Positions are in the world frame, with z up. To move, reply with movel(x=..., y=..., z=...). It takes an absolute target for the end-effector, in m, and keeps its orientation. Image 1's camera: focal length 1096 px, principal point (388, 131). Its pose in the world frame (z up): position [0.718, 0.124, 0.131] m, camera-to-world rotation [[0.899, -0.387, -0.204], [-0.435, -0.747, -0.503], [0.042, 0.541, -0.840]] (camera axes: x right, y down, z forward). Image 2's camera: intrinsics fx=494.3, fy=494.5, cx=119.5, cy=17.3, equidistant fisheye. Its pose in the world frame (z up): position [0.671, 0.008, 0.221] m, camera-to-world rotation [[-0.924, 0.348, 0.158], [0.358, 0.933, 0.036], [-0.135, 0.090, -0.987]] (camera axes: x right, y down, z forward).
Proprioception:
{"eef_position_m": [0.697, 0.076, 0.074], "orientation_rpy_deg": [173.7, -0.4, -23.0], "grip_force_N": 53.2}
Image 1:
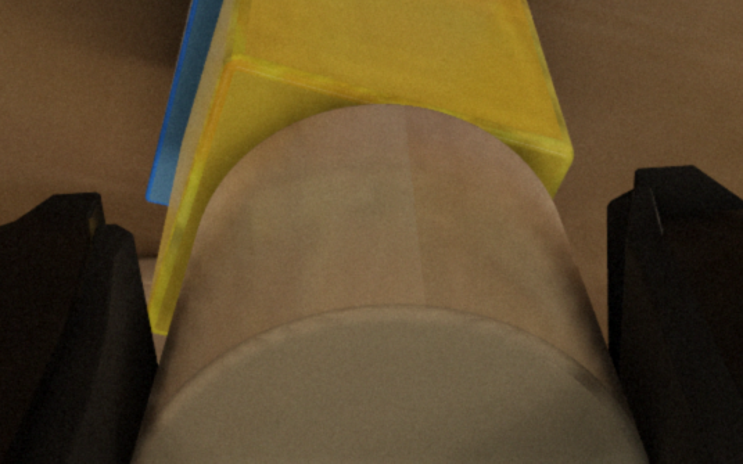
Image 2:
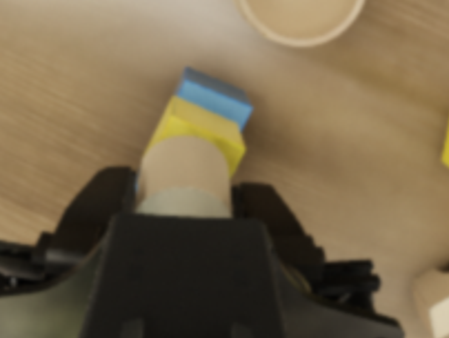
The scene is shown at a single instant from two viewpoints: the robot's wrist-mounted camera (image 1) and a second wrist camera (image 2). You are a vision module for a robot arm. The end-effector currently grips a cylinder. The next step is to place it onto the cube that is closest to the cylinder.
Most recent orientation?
[173.7, -0.4, -23.0]
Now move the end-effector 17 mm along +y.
movel(x=0.697, y=0.093, z=0.074)
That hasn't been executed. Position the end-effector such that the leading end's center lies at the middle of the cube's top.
movel(x=0.695, y=0.077, z=0.070)
